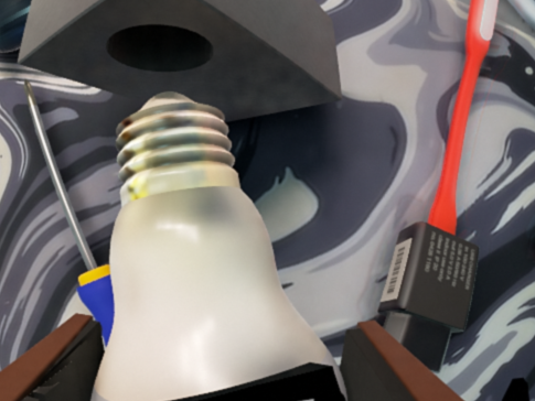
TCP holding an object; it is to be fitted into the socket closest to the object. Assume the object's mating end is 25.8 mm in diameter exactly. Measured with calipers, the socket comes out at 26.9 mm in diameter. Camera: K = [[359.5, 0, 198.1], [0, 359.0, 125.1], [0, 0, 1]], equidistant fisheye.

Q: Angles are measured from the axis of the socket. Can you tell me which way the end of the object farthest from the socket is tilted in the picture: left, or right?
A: Right
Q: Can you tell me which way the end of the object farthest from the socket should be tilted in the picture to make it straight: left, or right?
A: Left
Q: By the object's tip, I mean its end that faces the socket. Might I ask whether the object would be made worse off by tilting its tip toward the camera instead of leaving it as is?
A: No
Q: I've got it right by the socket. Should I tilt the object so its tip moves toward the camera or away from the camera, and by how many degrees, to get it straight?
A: Tip toward the camera, 9°
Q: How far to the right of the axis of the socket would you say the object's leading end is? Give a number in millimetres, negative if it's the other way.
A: 2.3
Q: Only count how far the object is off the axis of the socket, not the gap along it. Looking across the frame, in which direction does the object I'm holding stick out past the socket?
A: To the right.
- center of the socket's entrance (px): (159, 51)
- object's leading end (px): (166, 98)
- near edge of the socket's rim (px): (160, 24)
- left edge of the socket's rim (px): (106, 48)
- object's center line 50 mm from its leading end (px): (201, 317)
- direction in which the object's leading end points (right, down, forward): [-0.16, -0.91, 0.37]
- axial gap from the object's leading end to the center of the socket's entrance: 12.4 mm
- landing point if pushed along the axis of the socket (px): (168, 51)
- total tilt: 13 deg
